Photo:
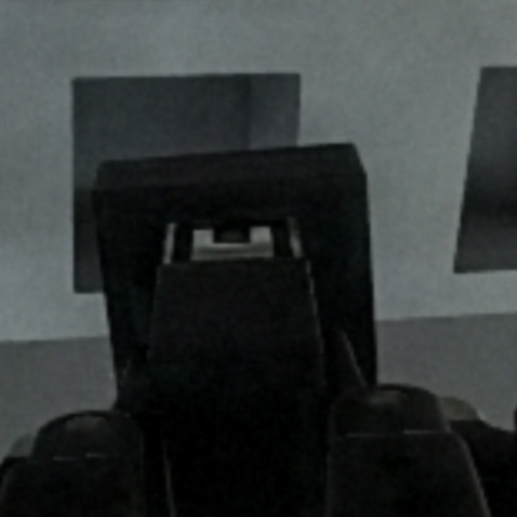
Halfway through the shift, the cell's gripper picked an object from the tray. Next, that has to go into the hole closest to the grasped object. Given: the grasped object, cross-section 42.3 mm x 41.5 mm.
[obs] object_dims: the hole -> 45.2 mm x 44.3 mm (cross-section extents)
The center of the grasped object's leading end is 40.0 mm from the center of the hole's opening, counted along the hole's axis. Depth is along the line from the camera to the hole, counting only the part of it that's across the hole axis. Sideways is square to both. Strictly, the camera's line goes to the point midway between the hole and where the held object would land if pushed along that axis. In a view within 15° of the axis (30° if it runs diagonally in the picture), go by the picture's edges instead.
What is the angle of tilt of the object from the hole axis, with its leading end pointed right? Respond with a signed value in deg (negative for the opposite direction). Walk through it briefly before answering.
Leading end at (238, 268)
50 mm back along its center line: (239, 431)
If it were straight, that would be at (333, 428)
The difference has a component of 82.4 px left
At about 7.82 px/mm, that's 82.4 / 7.82 = 10.5 mm
Its tail end leans asin(10.5 / 50) = 12° that way, so its leading end points right
So: 12
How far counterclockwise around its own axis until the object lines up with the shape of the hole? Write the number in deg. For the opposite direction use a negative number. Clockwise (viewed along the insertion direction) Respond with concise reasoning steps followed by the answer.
Across its leading end, its midline runs from (112, 276) to (367, 259)
Matched to the hole, that would run from (111, 261) to (367, 274)
So it's rolled about 7° counterclockwise
So: -7
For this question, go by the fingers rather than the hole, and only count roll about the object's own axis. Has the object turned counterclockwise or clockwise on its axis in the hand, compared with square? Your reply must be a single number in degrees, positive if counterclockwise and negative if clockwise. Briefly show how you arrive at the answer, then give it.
Across its leading end, its midline runs from (112, 276) to (367, 259)
Square in the fingers, that would run from (112, 279) to (367, 257)
So it's rolled about 1° clockwise
So: -1
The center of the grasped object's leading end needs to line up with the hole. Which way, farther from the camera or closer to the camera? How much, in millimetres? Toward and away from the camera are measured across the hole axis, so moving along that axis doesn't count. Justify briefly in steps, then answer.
Leading end at (238, 268), hole at (186, 185)
Gap along the axis ≈ 40.0 mm
Pushed straight in, it lands at (188, 183)
Its miss has a component of 0.6 px closer to the camera
Scale that way ≈ 4.69 px/mm
Offset = 0.6 / 4.69 = 0.1 mm
So: 0.1 mm farther
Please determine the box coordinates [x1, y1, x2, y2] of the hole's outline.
[71, 71, 306, 294]
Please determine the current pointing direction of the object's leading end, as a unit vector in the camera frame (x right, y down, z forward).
[0.09, -0.43, 0.90]
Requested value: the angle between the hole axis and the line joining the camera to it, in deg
24
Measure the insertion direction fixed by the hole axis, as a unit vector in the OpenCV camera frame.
[-0.15, -0.42, 0.90]
